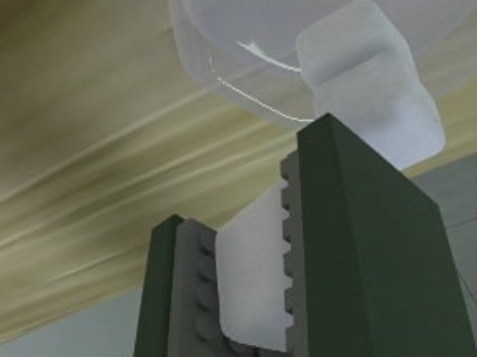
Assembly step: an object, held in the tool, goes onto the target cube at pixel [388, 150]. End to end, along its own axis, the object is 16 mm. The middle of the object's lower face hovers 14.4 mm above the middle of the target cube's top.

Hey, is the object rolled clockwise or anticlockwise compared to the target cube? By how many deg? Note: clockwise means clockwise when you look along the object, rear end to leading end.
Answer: anticlockwise, 17°
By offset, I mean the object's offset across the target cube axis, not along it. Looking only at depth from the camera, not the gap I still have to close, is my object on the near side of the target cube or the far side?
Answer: It's on the near side.
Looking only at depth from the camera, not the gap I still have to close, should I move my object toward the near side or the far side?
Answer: Toward the far side.
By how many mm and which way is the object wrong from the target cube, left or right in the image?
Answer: 16 mm left
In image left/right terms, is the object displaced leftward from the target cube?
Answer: Yes
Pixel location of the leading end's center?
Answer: (281, 212)
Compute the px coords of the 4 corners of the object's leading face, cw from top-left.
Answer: (208, 229), (282, 166), (357, 196), (281, 249)
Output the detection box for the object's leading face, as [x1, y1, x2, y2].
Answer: [208, 166, 357, 249]
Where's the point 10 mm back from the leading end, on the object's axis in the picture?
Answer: (291, 282)
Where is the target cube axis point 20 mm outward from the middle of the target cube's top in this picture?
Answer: (418, 265)
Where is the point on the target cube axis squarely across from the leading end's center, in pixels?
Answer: (409, 230)
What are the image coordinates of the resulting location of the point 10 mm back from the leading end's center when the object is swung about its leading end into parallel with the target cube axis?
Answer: (292, 282)
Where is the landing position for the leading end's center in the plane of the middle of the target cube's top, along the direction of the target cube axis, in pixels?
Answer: (268, 126)
